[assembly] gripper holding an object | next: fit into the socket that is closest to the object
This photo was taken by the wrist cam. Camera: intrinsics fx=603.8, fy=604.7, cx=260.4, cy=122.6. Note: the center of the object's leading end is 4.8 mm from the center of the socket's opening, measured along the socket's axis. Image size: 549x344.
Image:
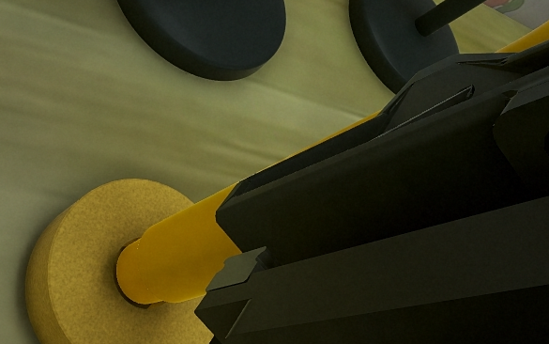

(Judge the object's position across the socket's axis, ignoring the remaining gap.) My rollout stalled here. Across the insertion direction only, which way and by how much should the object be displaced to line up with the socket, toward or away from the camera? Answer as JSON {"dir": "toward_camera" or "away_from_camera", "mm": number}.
{"dir": "away_from_camera", "mm": 4.6}
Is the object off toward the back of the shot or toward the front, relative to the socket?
Toward the front
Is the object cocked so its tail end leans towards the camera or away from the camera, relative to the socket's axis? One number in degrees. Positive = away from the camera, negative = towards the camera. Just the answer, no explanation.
7
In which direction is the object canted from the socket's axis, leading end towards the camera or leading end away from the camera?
Towards
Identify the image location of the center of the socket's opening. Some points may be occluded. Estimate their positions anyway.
[146, 272]
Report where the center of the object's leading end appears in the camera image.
[142, 272]
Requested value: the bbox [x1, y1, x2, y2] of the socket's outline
[113, 237, 177, 308]
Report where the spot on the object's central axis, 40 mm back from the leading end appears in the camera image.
[206, 247]
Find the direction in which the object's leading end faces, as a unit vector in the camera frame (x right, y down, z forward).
[-0.69, 0.38, 0.62]
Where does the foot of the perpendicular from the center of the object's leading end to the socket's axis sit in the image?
[152, 269]
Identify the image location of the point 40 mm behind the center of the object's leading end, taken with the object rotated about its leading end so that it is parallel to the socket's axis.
[194, 249]
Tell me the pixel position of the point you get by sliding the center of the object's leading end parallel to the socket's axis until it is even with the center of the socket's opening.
[136, 275]
